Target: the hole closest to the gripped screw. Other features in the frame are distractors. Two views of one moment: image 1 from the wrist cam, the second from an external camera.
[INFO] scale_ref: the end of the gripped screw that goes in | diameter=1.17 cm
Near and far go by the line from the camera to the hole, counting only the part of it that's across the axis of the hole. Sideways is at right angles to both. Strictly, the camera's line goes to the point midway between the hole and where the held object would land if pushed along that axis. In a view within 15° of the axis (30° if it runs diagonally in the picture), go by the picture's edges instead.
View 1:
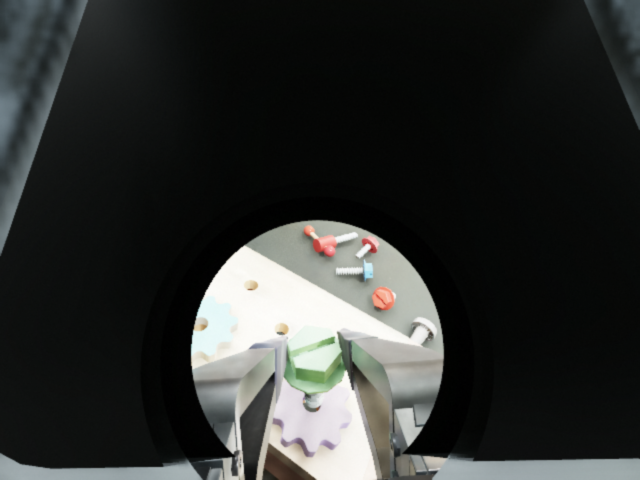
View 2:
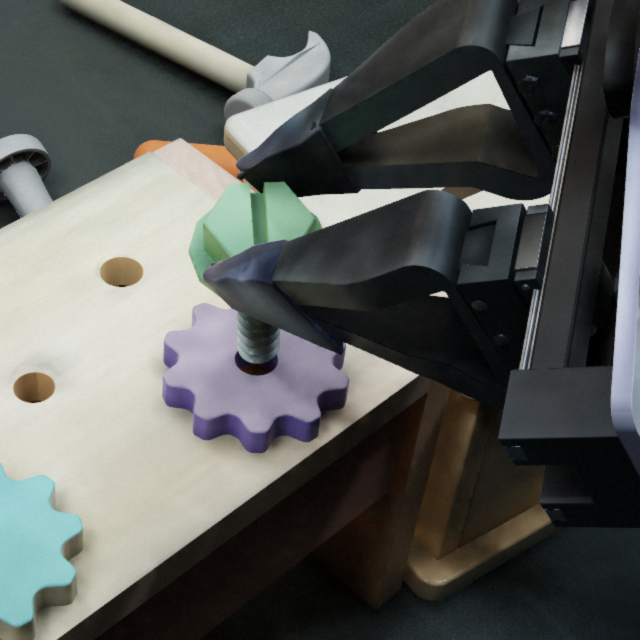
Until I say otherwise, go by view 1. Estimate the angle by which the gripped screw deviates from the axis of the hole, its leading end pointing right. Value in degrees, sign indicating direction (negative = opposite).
10

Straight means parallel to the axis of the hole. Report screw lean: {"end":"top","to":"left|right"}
{"end":"top","to":"left"}

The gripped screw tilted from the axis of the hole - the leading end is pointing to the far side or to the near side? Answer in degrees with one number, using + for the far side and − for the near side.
5

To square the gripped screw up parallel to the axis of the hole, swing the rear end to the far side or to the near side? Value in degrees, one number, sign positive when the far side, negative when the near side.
5
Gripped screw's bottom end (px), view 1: [313, 399]
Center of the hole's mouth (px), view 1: [312, 401]
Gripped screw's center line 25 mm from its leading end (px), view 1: [313, 379]
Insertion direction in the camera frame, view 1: [-0.21, 0.77, 0.60]
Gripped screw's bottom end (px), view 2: [257, 350]
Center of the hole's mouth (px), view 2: [256, 359]
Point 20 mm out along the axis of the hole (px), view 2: [260, 308]
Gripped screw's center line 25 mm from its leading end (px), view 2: [257, 299]
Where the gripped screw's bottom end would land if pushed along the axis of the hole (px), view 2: [256, 359]
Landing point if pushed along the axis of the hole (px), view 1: [312, 401]
